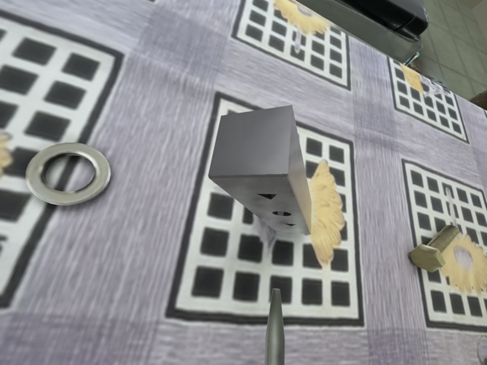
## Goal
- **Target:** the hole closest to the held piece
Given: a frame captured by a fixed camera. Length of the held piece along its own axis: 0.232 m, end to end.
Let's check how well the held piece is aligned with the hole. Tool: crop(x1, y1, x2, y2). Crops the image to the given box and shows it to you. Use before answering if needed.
crop(170, 155, 380, 365)
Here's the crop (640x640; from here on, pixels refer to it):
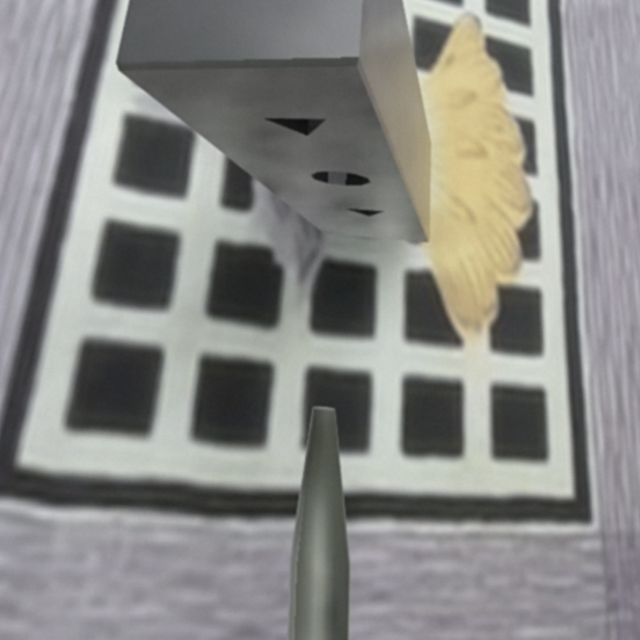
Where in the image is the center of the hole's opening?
(340, 178)
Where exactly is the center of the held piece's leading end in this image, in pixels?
(324, 407)
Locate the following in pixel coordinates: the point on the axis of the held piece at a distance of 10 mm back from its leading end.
(320, 510)
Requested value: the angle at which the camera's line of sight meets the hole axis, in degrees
77
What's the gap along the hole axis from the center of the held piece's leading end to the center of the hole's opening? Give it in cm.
2.61 cm
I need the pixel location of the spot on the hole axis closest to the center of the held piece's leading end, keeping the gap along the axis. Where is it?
(324, 411)
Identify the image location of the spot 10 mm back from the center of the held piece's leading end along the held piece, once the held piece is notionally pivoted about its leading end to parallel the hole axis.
(317, 510)
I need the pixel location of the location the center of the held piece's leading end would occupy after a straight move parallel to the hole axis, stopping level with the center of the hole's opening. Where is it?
(339, 184)
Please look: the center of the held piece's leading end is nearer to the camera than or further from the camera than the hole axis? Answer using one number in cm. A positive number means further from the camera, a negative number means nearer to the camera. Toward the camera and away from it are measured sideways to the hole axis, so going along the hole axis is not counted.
+0.31
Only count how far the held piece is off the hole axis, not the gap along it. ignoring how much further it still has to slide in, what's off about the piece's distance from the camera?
it's too far
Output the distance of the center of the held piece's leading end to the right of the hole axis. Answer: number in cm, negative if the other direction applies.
0.00
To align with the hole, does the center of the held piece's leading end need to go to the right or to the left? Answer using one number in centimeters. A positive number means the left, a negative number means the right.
0.00
